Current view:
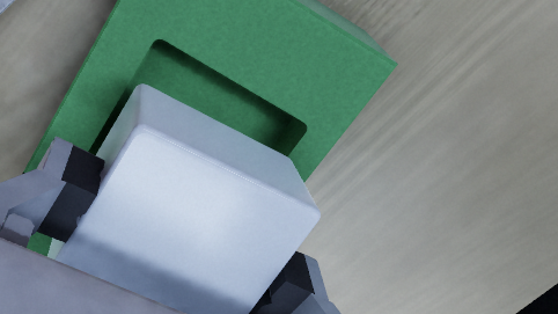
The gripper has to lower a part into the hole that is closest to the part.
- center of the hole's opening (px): x=189, y=150

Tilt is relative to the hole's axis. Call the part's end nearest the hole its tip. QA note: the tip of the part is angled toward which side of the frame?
Left

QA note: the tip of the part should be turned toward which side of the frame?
Right

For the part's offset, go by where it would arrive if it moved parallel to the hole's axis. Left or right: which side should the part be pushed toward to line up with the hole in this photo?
right
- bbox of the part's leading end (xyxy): [54, 80, 294, 287]
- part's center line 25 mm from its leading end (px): x=179, y=242
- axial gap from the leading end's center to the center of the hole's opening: 12.4 mm
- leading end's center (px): x=174, y=192

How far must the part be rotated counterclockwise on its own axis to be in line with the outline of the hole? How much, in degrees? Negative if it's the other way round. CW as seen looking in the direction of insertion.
0
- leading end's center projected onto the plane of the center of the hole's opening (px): x=177, y=172

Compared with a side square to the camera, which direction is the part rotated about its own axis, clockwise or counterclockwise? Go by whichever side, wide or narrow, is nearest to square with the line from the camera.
clockwise
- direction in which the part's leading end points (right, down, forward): [-0.10, -0.35, 0.93]
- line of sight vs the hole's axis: 28°

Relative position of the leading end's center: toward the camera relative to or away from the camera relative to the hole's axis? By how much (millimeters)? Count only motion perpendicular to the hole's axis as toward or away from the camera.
away, 8.8 mm

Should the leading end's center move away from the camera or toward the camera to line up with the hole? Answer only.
toward
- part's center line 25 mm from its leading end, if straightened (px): x=166, y=243
